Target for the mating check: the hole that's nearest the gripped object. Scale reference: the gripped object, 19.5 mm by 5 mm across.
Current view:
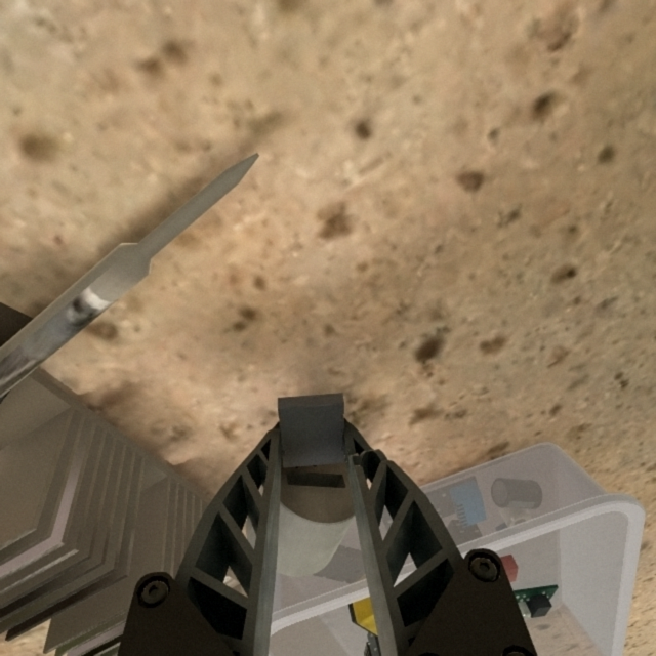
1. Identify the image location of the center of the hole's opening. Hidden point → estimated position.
[316, 479]
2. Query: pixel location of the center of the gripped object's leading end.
[313, 466]
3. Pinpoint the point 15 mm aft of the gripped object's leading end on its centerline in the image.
[312, 433]
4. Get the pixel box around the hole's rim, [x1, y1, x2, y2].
[285, 470, 346, 488]
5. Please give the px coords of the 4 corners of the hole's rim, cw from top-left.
[285, 470], [342, 474], [346, 488], [287, 484]
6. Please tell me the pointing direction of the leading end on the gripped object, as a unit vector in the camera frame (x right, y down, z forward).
[0.02, 0.84, 0.54]
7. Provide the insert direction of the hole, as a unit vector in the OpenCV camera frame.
[-0.32, 0.81, 0.49]
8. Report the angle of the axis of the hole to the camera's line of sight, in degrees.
45
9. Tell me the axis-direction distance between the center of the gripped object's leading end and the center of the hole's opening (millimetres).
3.2
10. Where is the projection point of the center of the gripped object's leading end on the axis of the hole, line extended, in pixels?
[319, 473]
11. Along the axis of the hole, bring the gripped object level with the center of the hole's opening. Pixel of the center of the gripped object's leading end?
[310, 472]
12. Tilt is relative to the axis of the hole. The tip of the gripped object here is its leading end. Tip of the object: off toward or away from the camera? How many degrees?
Away, 8°
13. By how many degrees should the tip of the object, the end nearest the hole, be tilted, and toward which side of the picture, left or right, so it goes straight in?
18° to the left
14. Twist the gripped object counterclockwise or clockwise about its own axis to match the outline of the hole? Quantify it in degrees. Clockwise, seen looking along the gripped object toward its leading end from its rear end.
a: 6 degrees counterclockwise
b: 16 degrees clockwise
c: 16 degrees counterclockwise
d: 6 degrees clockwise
a
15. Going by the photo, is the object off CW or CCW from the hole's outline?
It's off 6° CW.
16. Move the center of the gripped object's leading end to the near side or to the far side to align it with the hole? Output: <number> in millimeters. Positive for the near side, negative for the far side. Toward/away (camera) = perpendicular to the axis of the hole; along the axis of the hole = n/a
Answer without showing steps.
1.6
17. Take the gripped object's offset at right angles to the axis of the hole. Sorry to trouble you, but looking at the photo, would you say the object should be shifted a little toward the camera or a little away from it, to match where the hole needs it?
toward
